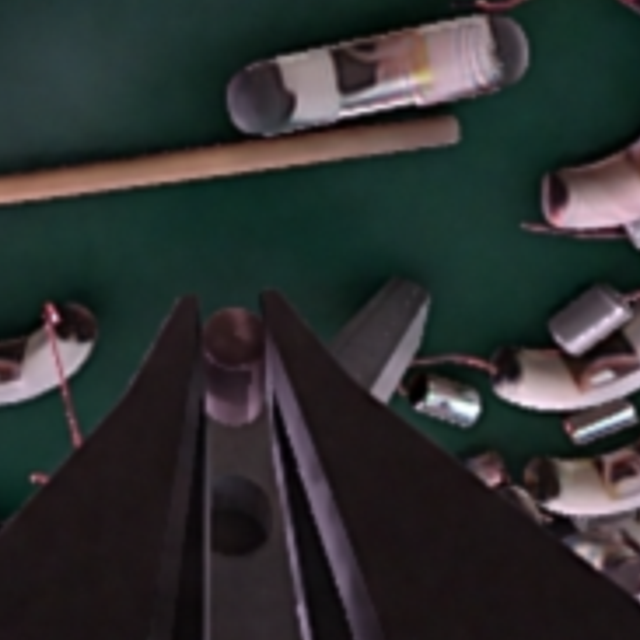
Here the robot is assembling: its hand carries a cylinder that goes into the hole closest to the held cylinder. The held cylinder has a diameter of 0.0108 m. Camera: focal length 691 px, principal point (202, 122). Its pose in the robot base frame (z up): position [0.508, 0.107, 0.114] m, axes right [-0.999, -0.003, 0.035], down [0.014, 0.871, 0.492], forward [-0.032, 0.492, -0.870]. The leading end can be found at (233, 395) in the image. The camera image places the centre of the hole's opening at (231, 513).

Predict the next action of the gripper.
Tilt the cylinder's tail end 10° to the far side, pivoting on its leading end. Shift the cylinder 5.1 mm to the near side. Then slide it straight in.
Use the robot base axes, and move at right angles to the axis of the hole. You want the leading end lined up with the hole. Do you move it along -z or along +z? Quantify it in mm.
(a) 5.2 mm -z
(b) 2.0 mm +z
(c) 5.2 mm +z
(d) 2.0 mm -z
c
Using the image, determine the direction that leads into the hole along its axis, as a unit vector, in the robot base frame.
[0.00, 1.00, 0.00]
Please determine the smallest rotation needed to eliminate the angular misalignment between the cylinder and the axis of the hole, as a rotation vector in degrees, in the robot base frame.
[10, 0, -1]
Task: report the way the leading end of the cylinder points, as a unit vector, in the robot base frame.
[-0.01, 0.98, -0.18]
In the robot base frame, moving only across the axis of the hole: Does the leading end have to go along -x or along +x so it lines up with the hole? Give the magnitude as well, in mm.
0.0 mm
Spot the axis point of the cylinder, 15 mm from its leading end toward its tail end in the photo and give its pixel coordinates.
(235, 347)
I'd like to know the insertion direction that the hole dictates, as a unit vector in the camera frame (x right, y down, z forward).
[0.00, 0.87, 0.49]
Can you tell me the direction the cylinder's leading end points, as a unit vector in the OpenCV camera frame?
[0.00, 0.77, 0.64]
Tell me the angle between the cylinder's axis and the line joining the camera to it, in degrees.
29°
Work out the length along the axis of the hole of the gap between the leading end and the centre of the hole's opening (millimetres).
26.2 mm
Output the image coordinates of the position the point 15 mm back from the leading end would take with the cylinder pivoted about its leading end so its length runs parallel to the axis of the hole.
(235, 334)
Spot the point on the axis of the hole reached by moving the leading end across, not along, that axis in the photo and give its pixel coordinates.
(235, 421)
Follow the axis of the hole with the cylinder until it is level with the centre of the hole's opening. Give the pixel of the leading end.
(229, 487)
